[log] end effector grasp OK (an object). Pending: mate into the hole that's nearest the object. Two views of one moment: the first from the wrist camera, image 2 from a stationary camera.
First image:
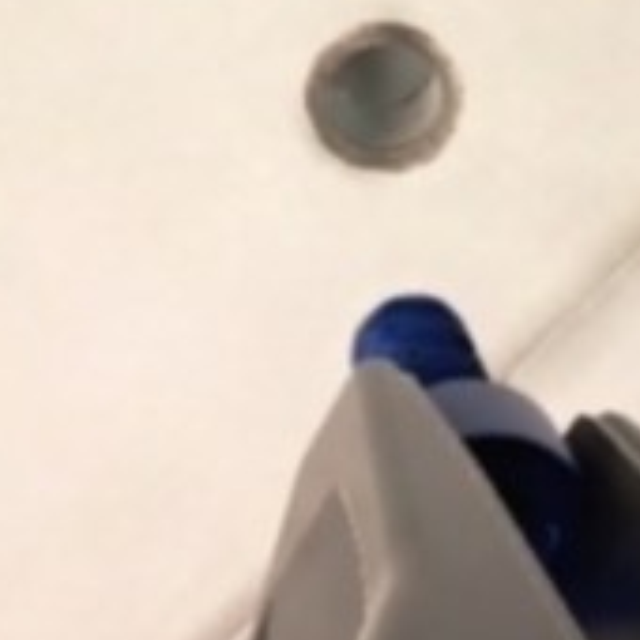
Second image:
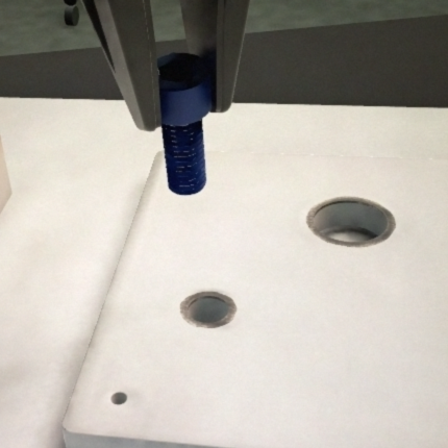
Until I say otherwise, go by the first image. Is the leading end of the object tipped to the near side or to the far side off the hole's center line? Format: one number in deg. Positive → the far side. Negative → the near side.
7
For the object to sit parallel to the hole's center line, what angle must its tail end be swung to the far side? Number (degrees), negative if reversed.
7
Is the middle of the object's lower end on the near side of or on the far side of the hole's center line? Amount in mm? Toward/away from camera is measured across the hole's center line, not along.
far side, 4.6 mm
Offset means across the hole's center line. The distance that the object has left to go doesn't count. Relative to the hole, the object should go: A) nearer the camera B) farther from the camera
A
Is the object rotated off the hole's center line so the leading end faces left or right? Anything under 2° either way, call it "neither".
left
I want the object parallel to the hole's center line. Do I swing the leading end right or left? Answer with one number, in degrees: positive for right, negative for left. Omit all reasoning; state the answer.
7
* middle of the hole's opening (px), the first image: [384, 98]
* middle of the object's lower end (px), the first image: [408, 348]
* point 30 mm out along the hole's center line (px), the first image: [399, 274]
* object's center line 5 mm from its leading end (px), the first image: [420, 377]
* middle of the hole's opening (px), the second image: [208, 309]
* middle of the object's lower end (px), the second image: [187, 184]
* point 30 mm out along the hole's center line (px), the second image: [202, 199]
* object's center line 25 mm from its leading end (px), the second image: [178, 84]
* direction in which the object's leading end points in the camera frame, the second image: [0.09, 0.69, 0.72]
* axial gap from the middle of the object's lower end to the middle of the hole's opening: 31.7 mm
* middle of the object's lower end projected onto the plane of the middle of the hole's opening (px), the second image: [194, 300]
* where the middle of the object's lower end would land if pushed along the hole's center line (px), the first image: [391, 150]
